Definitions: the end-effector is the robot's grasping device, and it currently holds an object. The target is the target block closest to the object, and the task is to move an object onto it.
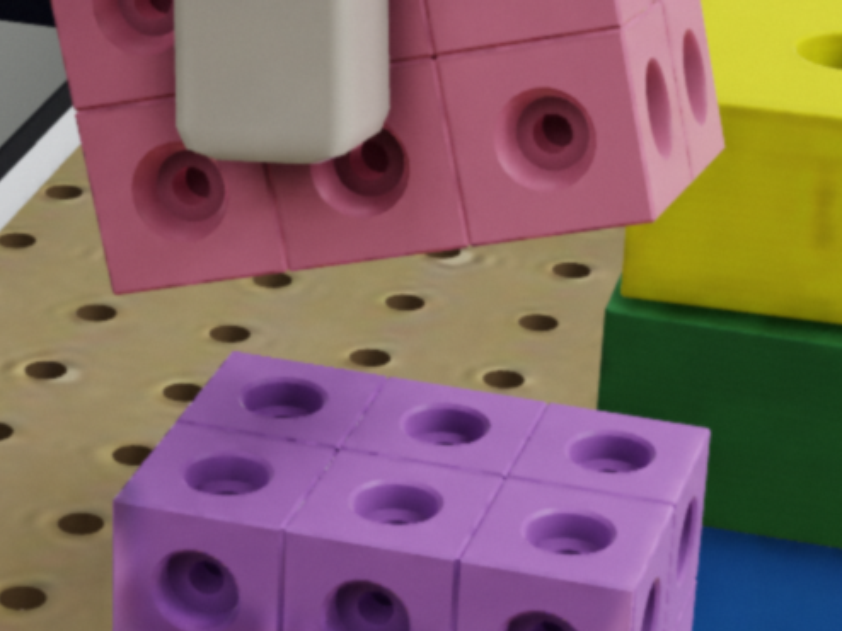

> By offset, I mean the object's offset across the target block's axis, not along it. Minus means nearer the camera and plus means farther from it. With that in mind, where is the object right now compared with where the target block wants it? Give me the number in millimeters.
+1.7 mm
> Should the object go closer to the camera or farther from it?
Closer
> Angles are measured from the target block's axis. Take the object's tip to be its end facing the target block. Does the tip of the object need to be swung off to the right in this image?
No.
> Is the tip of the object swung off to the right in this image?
Yes.
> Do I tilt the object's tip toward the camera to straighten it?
No.
